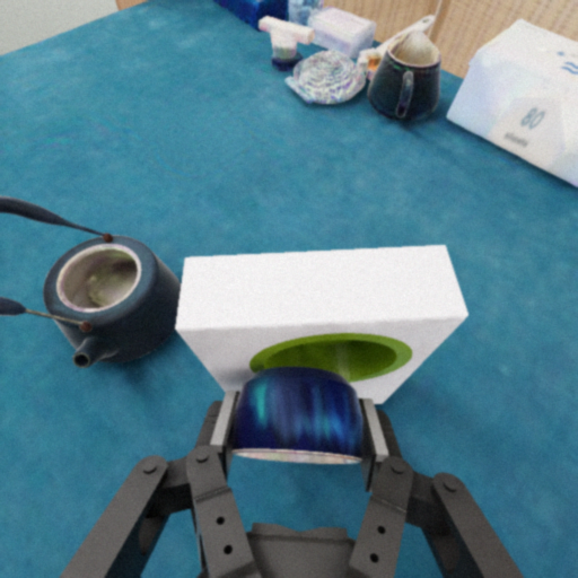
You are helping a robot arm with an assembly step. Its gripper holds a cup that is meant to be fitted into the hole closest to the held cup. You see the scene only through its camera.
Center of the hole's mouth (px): (329, 364)
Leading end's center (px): (299, 380)
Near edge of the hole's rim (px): (331, 340)
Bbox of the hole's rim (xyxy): [264, 339, 397, 381]
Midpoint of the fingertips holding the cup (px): (297, 410)
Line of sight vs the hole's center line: 73°
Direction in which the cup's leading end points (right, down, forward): [0.06, -0.87, 0.50]
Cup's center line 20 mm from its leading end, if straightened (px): (301, 420)
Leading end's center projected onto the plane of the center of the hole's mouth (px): (299, 373)
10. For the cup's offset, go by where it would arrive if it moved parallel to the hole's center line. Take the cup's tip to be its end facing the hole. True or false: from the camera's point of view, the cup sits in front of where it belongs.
False
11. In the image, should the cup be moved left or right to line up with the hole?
Right
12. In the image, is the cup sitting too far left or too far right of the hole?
Left
